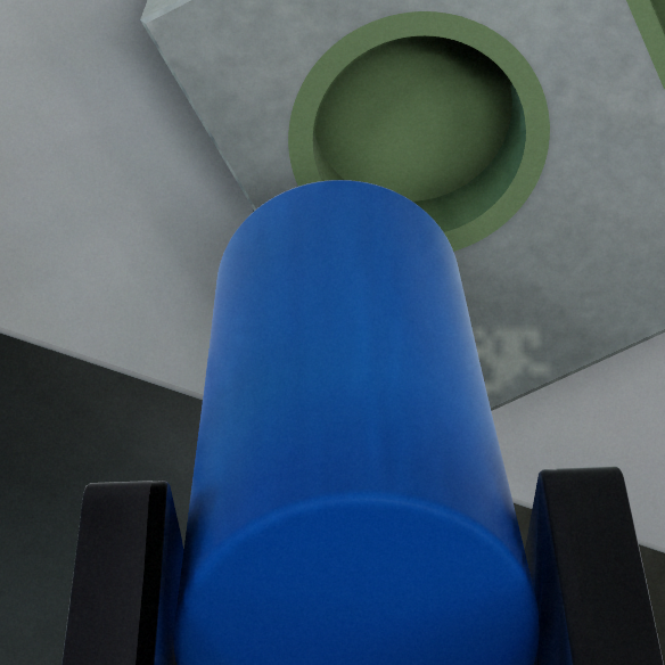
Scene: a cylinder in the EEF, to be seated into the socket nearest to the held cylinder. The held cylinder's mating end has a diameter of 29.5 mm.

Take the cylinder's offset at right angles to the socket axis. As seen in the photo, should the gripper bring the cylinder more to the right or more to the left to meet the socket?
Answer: It should bring it more to the right.

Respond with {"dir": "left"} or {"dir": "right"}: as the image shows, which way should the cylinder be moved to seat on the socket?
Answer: {"dir": "right"}

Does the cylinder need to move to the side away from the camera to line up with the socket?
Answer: No

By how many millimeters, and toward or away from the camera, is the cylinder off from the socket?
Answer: 5.7 mm away from the camera.
